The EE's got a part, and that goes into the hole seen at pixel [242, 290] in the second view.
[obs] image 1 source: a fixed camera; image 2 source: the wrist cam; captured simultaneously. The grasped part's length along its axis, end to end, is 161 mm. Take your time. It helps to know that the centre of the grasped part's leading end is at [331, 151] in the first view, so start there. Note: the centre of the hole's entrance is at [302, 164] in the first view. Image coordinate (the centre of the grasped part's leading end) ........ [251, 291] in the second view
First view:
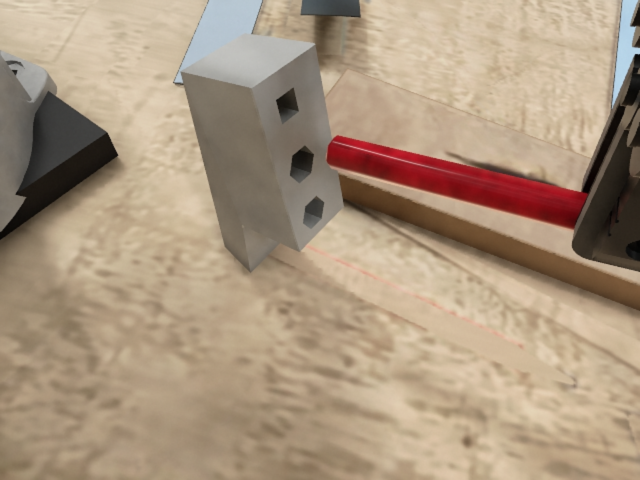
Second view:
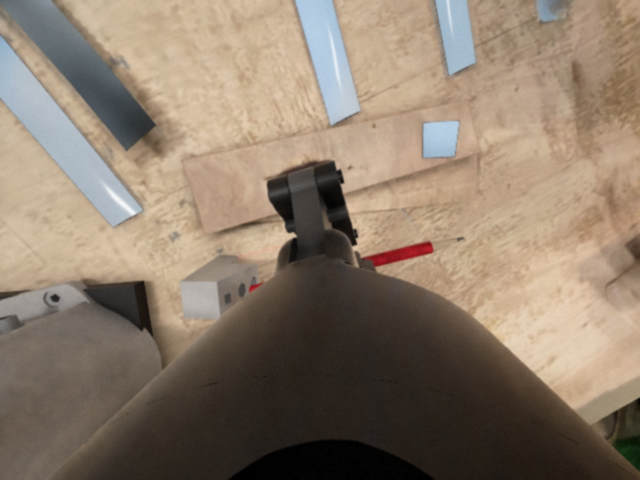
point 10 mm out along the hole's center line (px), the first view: [327, 173]
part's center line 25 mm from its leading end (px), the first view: [415, 172]
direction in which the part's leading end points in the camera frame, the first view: [-0.90, -0.29, 0.33]
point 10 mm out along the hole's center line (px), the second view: [253, 290]
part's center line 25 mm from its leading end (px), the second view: [281, 284]
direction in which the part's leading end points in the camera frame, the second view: [-0.96, 0.25, 0.09]
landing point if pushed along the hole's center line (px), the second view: [237, 291]
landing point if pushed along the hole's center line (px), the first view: [299, 142]
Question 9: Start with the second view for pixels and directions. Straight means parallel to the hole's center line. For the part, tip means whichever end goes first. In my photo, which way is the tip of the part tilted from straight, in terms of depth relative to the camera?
Toward the camera
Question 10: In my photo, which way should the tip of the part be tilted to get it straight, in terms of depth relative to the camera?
Away from the camera
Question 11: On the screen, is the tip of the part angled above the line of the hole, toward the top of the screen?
No
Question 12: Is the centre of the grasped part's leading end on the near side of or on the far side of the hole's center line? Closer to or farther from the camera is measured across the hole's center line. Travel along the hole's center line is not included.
near side
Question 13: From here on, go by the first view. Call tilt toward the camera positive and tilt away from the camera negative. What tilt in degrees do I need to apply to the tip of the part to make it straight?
-14°
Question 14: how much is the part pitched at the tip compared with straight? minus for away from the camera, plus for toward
+14°
